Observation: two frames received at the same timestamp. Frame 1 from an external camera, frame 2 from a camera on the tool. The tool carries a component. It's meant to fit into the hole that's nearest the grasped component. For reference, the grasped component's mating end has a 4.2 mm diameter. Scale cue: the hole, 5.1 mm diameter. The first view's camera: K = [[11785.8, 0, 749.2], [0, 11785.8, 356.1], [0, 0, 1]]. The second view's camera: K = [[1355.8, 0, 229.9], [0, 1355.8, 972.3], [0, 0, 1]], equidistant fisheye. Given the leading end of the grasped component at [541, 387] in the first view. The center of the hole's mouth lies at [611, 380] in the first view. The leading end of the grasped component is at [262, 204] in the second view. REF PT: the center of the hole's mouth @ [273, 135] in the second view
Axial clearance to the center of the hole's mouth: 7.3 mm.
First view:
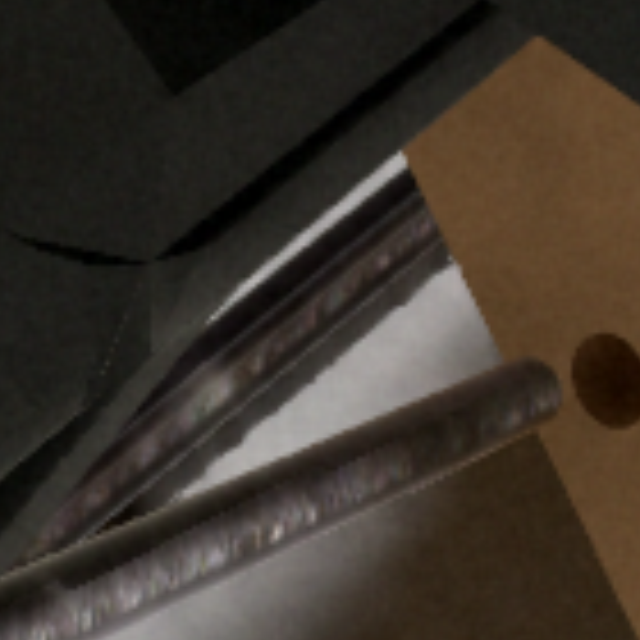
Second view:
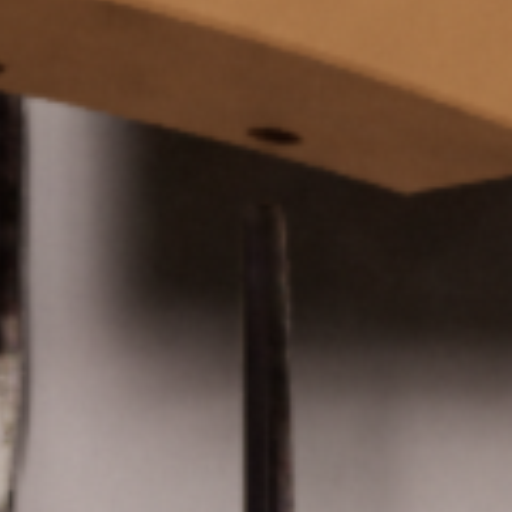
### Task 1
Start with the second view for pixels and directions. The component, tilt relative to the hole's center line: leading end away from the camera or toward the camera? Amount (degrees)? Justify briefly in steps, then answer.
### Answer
If it were straight, the component would be seen about 77° from end-on
It's seen about 64° from end-on
Its rear end leans 77 - 64 = 13° toward the camera, so its leading end points away from the camera
Answer: Away, 13°
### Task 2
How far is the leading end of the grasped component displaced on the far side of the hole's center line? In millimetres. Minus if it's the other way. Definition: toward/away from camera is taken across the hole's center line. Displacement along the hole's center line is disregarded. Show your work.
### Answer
The second view: leading end at [262, 204], hole at [273, 135]
The first view: leading end at [541, 387], hole at [611, 380]
Let g be the gap along the axis, d the offset away from the second view's camera, and s the offset to the right in the second view
s ≈ 0.0 mm
In the second view it looks 6.4 mm out along the axis: 0.96 g + 0.27 d = 6.4
In the first view it looks -1.1 mm across the axis (down is positive): 0.5 d + 0.86 s = -1.1
Solving: g = 7.3 mm, d = -2.2 mm
Answer: -2.2
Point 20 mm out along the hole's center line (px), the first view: [369, 486]
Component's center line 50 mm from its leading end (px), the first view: [127, 574]
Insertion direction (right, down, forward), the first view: [0.60, -0.26, 0.76]
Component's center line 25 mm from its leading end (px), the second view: [268, 467]
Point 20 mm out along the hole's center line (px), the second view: [241, 342]
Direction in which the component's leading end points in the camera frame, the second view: [-0.01, -0.99, -0.10]
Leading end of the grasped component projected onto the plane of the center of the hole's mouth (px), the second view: [274, 129]
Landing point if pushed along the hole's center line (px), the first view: [628, 349]
